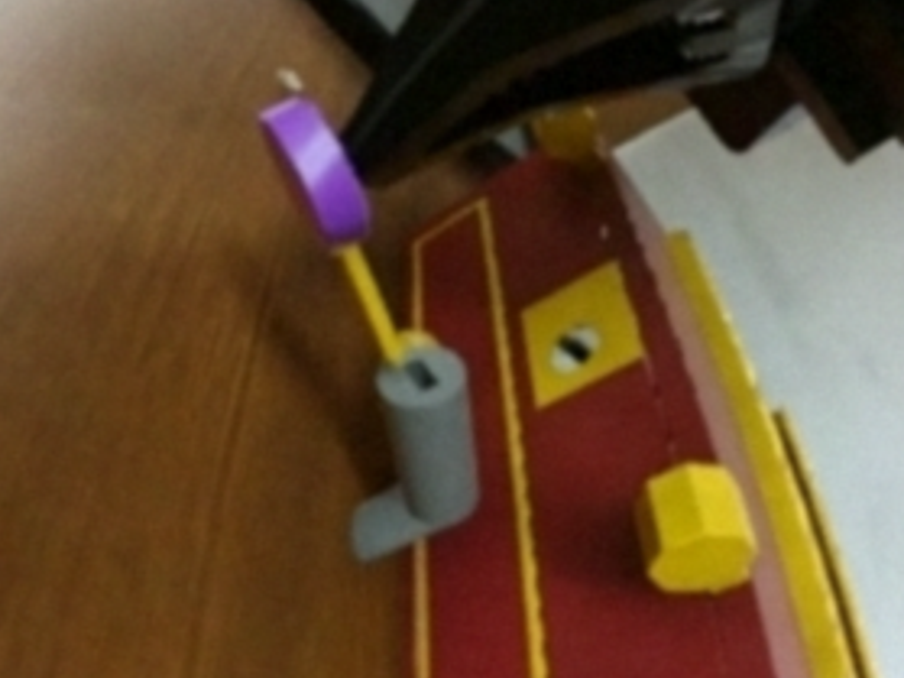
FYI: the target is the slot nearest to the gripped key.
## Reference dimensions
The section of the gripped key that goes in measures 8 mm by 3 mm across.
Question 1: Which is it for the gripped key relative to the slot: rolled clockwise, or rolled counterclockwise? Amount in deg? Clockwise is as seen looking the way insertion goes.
Hard to tell from this view: somewhere between 13° clockwise and 15° counterclockwise. I'd look again from closer, or from another side.

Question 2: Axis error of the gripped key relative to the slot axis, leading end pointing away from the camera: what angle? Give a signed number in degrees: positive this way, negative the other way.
-10

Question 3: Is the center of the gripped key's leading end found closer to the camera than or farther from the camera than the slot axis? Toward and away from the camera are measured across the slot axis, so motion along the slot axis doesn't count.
Farther

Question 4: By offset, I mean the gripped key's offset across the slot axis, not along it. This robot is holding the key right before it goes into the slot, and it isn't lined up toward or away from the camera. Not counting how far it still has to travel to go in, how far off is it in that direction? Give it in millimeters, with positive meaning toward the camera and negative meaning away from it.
-3.2 mm

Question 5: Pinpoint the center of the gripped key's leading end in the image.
[394, 360]

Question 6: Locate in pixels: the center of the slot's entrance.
[420, 374]

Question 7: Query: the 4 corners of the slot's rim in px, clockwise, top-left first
[401, 365], [419, 357], [440, 384], [421, 392]

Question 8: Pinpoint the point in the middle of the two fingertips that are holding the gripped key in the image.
[355, 171]

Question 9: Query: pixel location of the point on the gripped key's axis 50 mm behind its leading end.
[291, 127]

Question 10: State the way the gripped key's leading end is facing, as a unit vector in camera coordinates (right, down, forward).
[0.33, 0.67, 0.66]

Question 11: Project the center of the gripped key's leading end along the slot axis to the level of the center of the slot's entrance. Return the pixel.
[396, 367]

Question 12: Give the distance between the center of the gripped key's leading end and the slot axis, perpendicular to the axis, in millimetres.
5.5 mm
